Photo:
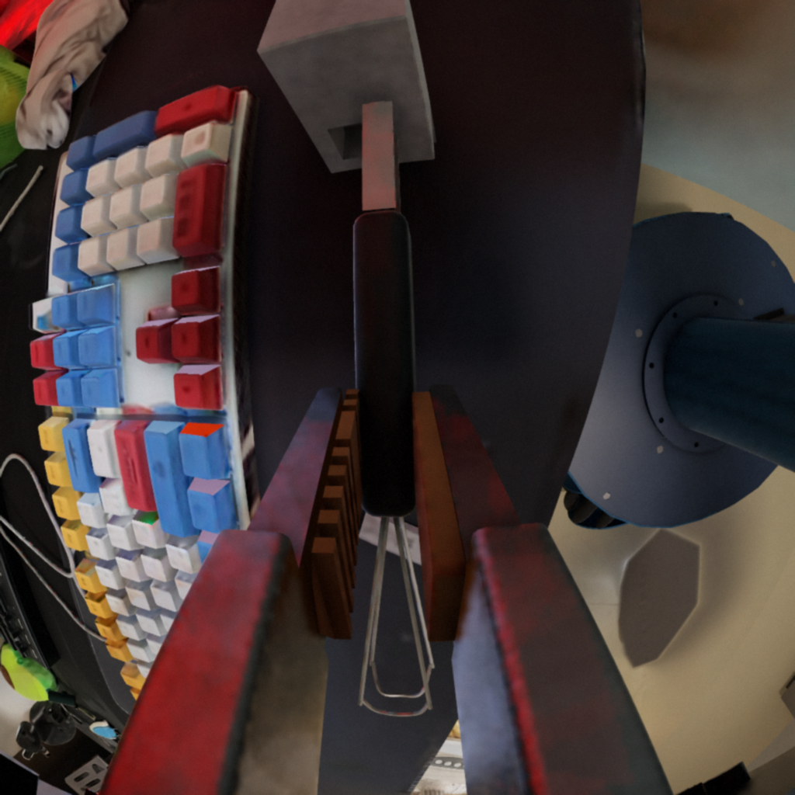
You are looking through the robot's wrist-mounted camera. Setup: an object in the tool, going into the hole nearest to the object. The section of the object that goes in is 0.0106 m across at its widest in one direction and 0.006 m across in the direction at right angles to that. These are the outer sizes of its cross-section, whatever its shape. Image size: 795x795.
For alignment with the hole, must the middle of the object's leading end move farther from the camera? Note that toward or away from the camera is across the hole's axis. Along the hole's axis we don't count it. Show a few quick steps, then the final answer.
Leading end at (380, 115), hole at (351, 142)
Gap along the axis ≈ 6.8 mm
Pushed straight in, it lands at (380, 96)
Its miss has a component of 46.2 px closer to the camera
Scale that way ≈ 2.72 px/mm
Offset = 46.2 / 2.72 = 17.0 mm
Answer: yes
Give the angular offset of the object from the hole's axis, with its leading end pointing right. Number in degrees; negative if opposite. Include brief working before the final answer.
Leading end at (380, 115)
50 mm back along its center line: (386, 340)
If it were straight, that would be at (380, 334)
The difference has a component of 7.5 px right
At about 5.73 px/mm, that's 7.5 / 5.73 = 1.3 mm
Its rear end leans asin(1.3 / 50) = 1° that way, so its leading end points left
Answer: -1
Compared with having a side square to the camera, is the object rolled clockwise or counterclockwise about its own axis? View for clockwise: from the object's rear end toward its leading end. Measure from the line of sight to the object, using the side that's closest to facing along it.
counterclockwise
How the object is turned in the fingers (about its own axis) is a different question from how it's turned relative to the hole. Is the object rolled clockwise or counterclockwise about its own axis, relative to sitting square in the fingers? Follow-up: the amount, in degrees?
counterclockwise, 7°
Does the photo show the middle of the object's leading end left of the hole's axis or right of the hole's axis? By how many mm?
right, 6.6 mm
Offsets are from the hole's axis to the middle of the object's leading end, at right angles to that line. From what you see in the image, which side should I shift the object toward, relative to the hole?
The left
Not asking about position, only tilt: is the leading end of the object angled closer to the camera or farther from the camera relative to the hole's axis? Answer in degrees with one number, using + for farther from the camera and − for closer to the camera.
-6
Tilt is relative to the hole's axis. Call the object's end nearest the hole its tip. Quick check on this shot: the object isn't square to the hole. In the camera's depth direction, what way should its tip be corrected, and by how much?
Away from the camera, 6°
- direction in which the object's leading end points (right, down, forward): [-0.03, -1.00, -0.03]
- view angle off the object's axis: 51°
